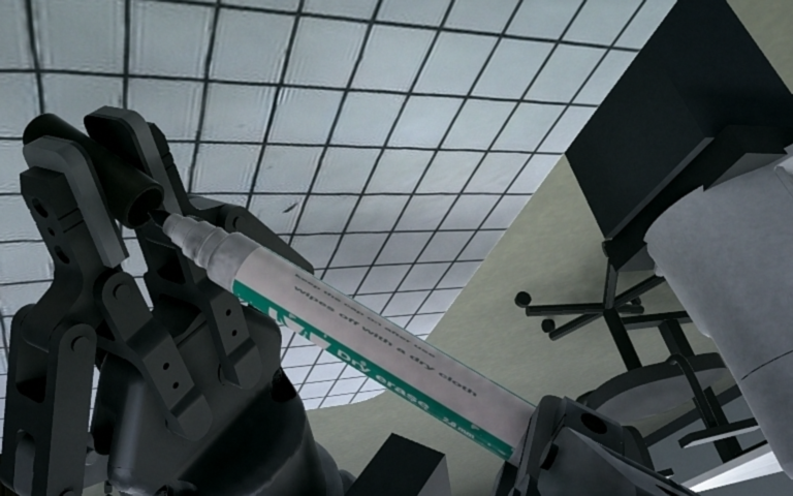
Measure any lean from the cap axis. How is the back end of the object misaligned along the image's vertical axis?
Tilted up
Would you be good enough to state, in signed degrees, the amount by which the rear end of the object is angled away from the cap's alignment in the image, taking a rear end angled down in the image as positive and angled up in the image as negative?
-4°
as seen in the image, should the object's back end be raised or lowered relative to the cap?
it should be lowered.
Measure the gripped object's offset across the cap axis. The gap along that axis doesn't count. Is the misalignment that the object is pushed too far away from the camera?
Yes
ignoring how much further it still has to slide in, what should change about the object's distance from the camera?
make it closer
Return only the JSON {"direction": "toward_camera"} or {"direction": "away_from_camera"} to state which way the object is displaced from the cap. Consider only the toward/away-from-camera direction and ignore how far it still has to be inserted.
{"direction": "away_from_camera"}
